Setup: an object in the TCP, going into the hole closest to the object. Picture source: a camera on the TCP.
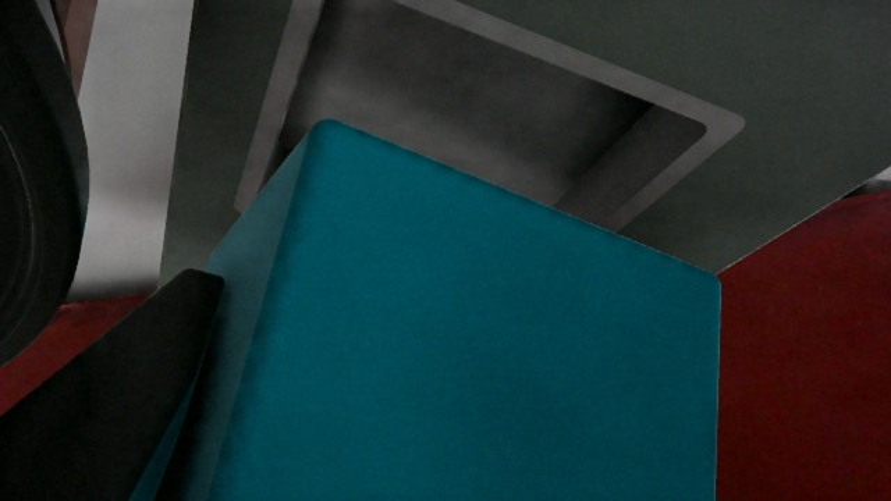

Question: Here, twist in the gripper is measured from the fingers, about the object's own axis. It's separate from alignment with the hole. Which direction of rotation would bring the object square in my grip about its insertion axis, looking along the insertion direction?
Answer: Counterclockwise
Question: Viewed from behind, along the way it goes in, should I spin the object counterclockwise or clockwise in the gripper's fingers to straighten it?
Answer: counterclockwise
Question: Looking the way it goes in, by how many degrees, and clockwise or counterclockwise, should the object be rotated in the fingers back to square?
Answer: It should be rotated 7.2° counterclockwise back to square.
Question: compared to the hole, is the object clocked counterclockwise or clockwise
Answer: clockwise
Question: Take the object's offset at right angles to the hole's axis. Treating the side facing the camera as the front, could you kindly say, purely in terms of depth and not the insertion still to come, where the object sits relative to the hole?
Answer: In front of it
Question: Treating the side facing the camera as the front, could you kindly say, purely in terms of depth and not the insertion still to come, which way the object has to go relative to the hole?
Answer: Toward the back
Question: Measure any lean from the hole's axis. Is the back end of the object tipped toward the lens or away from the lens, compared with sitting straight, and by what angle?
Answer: Away from the lens, 10.6°
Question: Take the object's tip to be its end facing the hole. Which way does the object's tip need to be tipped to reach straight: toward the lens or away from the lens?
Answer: Away from the lens, by 10.6°.
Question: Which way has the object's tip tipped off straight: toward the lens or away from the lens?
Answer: Toward the lens, by 10.6°.
